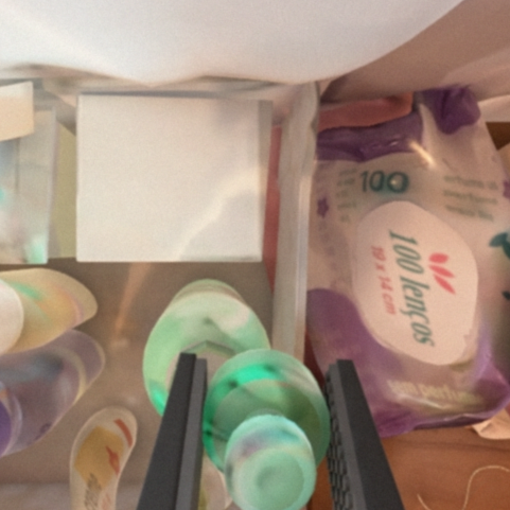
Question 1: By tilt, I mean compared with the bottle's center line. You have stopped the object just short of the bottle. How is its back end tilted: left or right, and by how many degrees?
Left, 4.1°
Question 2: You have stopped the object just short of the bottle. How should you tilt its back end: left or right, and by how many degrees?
Right, 4.1°
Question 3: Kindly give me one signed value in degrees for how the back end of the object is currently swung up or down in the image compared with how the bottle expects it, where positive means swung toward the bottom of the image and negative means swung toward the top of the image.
+4.1°
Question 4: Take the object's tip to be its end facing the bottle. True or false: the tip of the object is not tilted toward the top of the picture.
False
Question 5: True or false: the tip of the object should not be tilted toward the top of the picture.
True
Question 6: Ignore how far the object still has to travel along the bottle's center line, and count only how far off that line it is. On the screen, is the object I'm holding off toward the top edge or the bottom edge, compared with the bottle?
top
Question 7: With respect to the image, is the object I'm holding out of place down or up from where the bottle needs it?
up
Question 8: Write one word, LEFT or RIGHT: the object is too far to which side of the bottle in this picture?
RIGHT
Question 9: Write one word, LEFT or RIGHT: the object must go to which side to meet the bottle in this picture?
LEFT
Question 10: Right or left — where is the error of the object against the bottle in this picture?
Right
